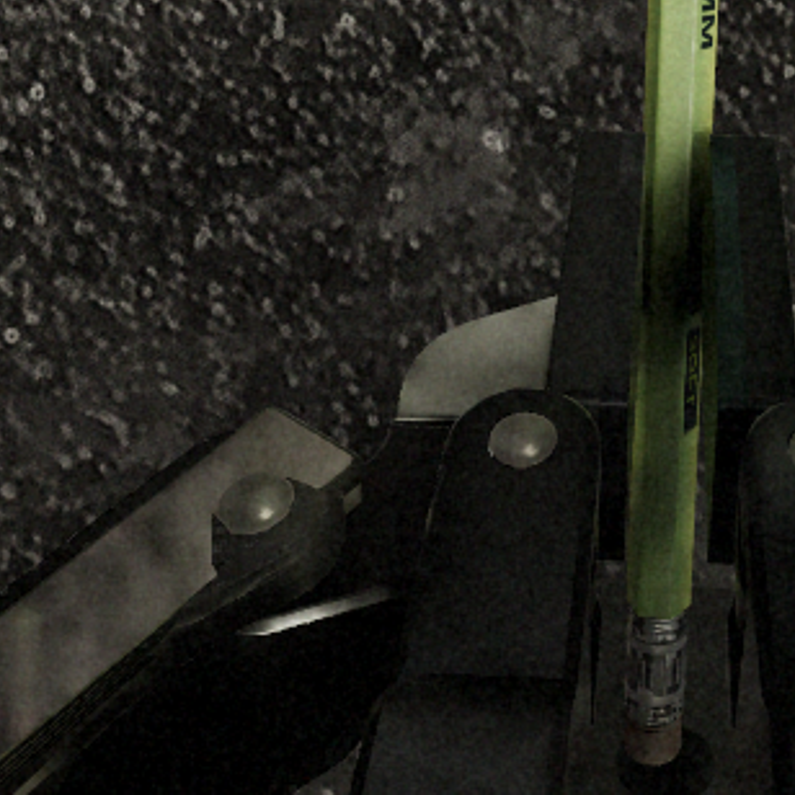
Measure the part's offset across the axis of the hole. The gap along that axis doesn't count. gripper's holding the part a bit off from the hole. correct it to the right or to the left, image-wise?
to the right
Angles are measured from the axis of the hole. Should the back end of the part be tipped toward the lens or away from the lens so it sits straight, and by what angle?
Toward the lens, 5°
